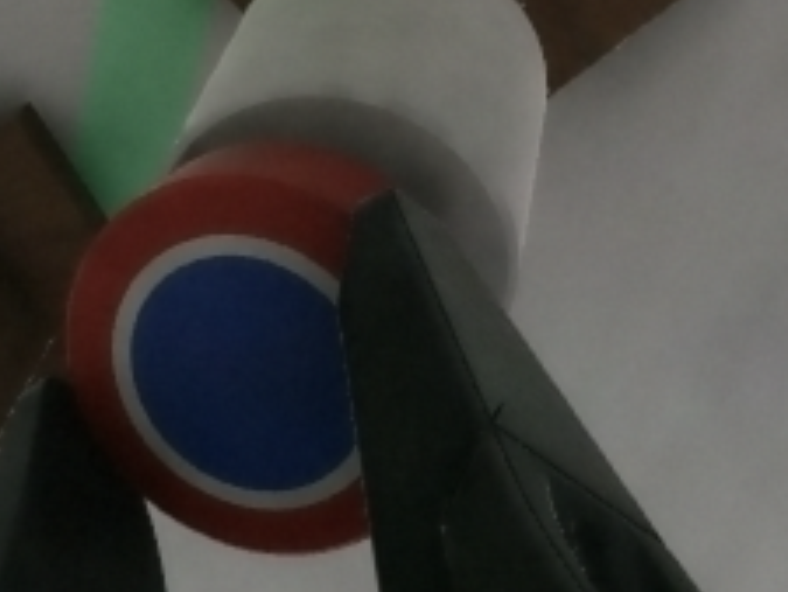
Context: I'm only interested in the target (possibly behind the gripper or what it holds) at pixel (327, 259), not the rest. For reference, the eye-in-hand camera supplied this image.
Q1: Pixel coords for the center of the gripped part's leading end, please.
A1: [292, 327]
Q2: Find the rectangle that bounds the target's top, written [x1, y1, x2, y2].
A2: [145, 87, 518, 410]
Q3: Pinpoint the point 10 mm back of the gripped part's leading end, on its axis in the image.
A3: [257, 364]
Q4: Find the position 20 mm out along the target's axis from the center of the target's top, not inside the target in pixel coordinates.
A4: [289, 369]
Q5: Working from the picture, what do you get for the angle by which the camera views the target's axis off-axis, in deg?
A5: 33.7°
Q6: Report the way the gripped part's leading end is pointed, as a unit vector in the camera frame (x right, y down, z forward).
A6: [0.38, -0.37, 0.85]
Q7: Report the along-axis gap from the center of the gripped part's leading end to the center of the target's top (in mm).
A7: 7.1 mm
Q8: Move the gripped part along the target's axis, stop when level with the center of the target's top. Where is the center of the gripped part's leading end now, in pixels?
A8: [305, 290]
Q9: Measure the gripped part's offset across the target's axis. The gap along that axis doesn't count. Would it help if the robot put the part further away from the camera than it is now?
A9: No
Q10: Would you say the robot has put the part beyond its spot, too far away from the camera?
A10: Yes
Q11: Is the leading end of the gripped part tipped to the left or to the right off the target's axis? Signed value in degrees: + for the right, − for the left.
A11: 11.6
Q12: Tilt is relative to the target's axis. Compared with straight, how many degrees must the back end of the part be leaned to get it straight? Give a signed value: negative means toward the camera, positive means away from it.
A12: +8.4°
